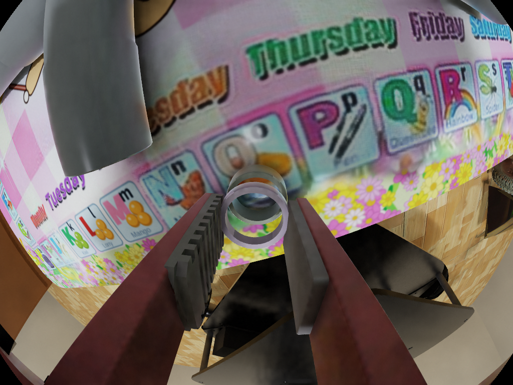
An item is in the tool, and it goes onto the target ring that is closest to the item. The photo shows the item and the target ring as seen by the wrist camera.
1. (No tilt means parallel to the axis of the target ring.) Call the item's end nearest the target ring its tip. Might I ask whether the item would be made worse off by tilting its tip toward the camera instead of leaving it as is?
No
